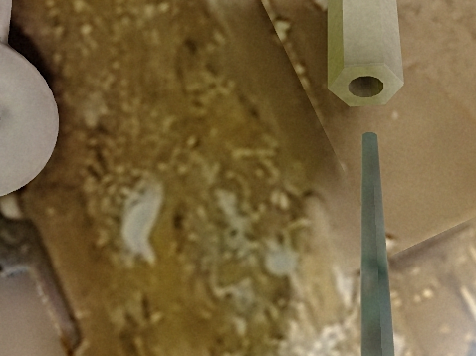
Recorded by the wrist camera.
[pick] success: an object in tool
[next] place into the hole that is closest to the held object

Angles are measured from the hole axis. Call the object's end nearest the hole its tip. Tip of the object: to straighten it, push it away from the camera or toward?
Toward
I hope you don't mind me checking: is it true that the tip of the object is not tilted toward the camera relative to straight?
Yes
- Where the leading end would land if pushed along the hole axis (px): [367, 92]
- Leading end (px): [369, 136]
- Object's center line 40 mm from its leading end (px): [376, 325]
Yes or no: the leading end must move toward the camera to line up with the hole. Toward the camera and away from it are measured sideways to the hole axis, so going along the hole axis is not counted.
Yes
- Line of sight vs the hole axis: 53°
